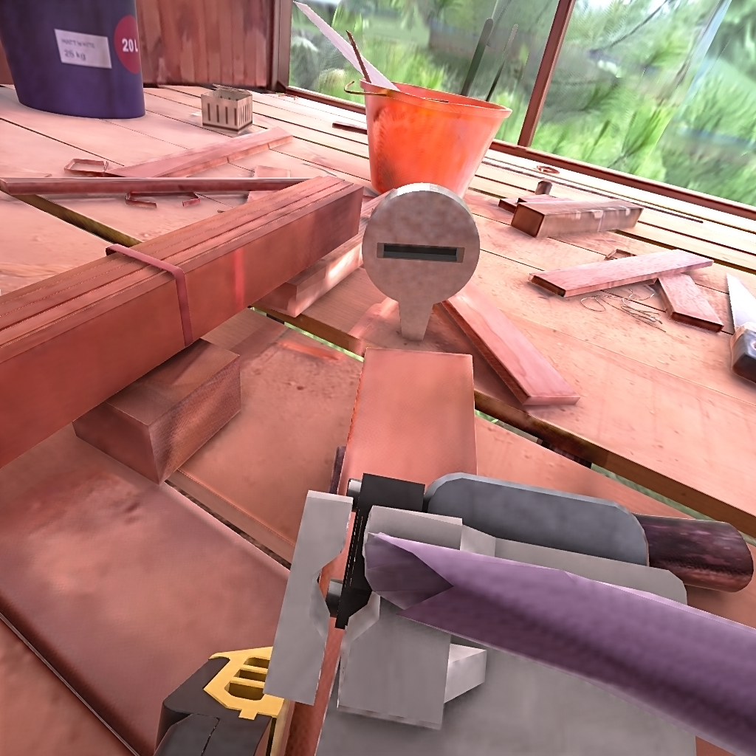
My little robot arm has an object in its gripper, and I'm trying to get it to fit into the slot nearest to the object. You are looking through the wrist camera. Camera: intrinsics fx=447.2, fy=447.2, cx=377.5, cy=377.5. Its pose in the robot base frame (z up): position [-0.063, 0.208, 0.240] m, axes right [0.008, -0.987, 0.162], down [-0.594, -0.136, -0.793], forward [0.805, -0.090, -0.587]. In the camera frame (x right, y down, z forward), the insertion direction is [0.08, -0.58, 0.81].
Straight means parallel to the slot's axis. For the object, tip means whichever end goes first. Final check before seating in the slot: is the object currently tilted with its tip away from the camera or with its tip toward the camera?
It is tilted with its tip 5° toward the camera.
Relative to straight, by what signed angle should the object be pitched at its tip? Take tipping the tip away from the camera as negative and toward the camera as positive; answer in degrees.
-5°
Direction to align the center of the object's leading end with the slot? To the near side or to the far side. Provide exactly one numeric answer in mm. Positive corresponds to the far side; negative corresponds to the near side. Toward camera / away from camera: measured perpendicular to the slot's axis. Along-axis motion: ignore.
-10.0
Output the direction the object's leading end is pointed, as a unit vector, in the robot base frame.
[0.99, -0.07, 0.09]
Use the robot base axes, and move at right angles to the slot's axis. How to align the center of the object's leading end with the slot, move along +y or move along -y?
+y
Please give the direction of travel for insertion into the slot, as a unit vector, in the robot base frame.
[1.00, -0.08, 0.00]
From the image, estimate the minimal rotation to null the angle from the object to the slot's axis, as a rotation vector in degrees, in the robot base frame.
[0, 5, 0]
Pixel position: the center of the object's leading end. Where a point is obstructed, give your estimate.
(418, 356)
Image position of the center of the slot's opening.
(420, 252)
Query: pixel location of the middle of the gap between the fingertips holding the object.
(389, 674)
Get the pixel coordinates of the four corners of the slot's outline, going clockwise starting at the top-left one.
(382, 243), (458, 248), (457, 261), (382, 257)
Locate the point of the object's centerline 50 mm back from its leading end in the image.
(415, 410)
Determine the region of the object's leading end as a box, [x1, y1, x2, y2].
[366, 345, 472, 367]
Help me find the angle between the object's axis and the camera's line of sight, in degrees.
38 deg
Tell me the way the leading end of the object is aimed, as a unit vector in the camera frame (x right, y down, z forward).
[0.10, -0.65, 0.75]
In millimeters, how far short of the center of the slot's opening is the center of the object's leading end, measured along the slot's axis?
Can't tell exactly from this far: about 157 to 201 mm. A closer look would settle it.
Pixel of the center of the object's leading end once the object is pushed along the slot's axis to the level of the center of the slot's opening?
(420, 263)
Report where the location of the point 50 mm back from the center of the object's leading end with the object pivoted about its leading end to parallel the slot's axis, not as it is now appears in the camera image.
(417, 405)
